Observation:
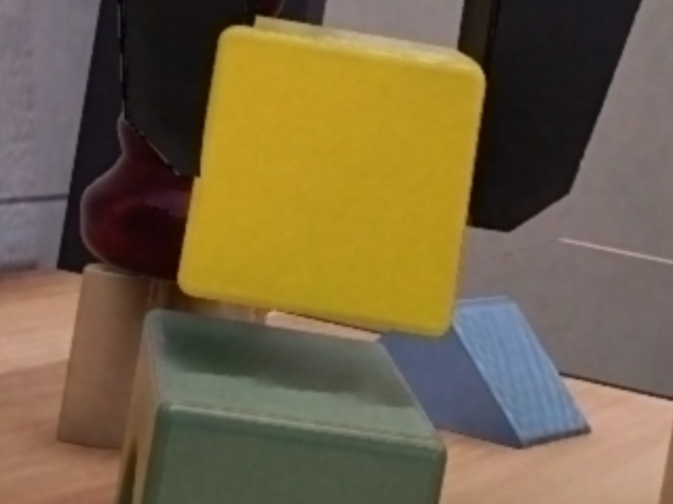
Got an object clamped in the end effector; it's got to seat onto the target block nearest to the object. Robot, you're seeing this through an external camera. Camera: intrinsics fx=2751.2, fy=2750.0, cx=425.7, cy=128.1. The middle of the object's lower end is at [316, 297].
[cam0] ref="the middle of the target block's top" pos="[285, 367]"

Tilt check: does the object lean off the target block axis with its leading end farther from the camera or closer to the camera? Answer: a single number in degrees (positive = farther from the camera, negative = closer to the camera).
1
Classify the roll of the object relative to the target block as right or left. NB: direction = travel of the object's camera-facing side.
Left
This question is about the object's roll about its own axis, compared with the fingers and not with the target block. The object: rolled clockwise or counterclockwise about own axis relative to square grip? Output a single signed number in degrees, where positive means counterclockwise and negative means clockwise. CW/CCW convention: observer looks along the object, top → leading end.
-7
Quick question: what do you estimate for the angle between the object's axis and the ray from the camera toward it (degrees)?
81°
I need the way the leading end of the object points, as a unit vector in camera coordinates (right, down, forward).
[-0.17, 0.98, 0.08]
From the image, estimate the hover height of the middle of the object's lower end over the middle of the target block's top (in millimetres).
8.3 mm
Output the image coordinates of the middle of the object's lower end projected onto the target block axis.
[297, 294]
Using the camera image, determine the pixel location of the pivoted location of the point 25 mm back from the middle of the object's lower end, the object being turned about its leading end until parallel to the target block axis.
[355, 75]
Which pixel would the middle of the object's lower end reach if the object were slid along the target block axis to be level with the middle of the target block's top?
[304, 370]
